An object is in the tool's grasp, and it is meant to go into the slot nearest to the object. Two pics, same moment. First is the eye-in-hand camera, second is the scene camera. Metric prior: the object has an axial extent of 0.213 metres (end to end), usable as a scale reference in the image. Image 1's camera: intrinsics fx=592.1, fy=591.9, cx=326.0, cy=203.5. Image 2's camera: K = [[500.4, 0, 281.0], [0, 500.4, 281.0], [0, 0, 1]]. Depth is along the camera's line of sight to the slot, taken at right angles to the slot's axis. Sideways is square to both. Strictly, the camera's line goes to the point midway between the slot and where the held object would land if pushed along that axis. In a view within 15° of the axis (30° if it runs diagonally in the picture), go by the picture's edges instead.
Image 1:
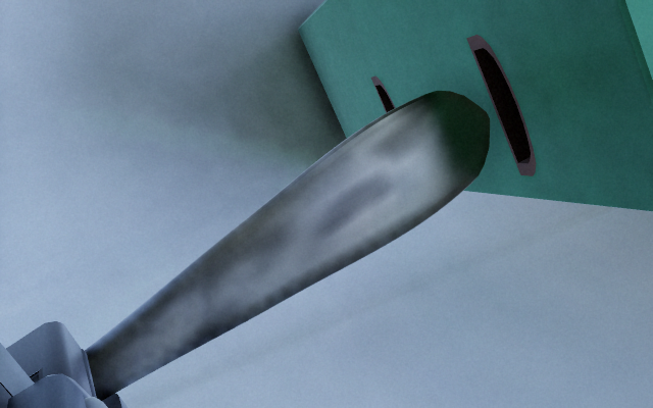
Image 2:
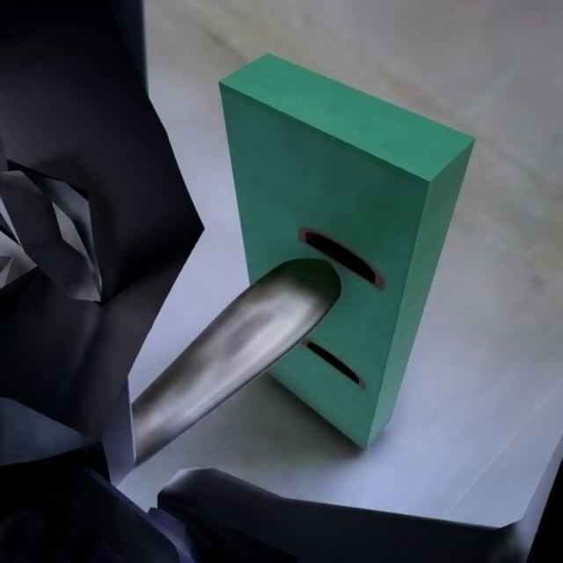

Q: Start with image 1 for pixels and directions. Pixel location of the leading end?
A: (485, 115)

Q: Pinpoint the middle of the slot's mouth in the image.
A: (506, 106)

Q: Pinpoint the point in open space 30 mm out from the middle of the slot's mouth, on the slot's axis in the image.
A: (377, 171)

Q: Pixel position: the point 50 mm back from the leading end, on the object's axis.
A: (276, 253)

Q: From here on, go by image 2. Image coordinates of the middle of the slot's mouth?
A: (339, 253)

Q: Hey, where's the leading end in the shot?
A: (326, 262)

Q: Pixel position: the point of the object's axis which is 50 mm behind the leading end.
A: (200, 382)

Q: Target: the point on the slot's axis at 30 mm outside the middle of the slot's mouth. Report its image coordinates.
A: (266, 321)

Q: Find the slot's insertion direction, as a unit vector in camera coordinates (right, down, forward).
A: [0.67, -0.60, 0.44]

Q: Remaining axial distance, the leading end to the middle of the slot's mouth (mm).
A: 5 mm

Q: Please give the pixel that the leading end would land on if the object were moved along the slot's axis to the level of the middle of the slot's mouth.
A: (338, 252)

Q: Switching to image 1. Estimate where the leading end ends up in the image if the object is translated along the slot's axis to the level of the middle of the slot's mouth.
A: (506, 104)

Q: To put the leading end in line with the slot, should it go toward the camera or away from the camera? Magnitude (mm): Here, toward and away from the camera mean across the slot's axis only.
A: 0 mm

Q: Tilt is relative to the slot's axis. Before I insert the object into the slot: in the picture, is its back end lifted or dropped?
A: Dropped

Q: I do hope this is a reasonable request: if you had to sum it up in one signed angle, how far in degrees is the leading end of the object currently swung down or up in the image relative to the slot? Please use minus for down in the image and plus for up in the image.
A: +5.8°

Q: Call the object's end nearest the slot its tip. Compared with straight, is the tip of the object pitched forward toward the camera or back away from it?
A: The tip is pitched back away from the camera.

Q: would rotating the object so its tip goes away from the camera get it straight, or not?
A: no

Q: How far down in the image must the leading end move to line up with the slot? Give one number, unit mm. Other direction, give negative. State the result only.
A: 0
